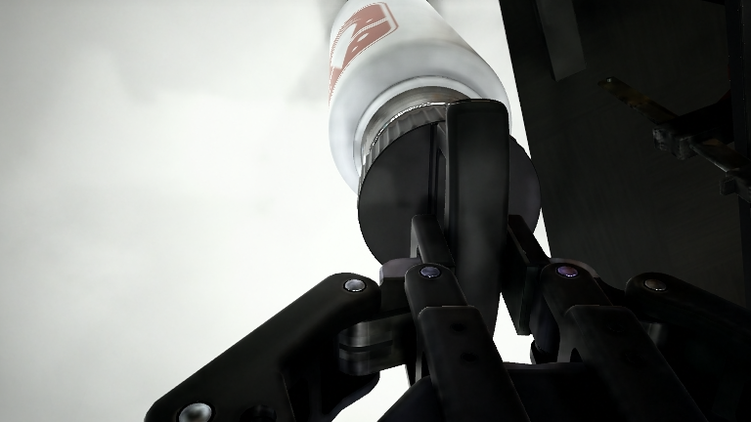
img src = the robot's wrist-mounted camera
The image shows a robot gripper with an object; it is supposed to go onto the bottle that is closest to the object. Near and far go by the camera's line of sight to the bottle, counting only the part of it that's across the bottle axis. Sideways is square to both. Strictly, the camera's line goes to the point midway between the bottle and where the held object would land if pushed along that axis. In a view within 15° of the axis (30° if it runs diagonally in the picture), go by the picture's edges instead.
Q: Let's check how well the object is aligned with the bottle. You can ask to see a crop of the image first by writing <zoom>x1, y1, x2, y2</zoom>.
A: <zoom>330, 90, 640, 400</zoom>
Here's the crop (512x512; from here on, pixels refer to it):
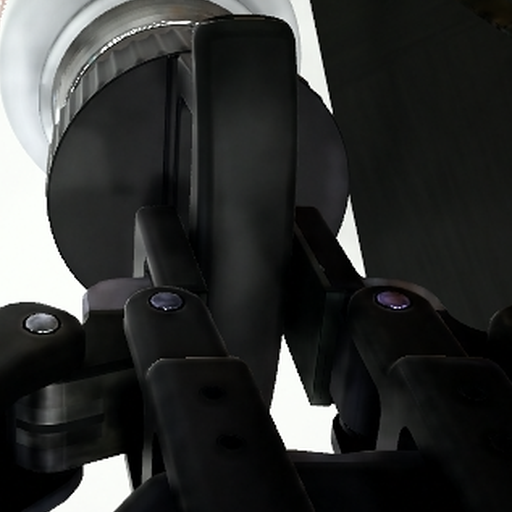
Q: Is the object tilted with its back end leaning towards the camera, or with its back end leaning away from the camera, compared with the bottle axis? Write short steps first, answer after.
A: If it were straight, the object would be seen about 30° from end-on
It's seen about 23° from end-on
Its back end leans 30 - 23 = 7° towards the camera, so its leading end points away from the camera
=> Towards
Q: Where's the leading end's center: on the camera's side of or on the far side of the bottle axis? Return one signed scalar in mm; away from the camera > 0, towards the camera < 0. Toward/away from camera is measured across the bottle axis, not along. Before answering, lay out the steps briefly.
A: Leading end at (184, 163), bottle at (169, 125)
Gap along the axis ≈ 15.3 mm
Pushed straight on, it lands at (174, 136)
Its miss has a component of 12.1 px away from the camera
Scale that way ≈ 3.39 px/mm
Offset = 12.1 / 3.39 = 3.6 mm
=> +3.6
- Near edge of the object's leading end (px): (137, 37)
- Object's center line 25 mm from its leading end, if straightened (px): (203, 215)
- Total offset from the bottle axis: 3.6 mm
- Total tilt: 7°
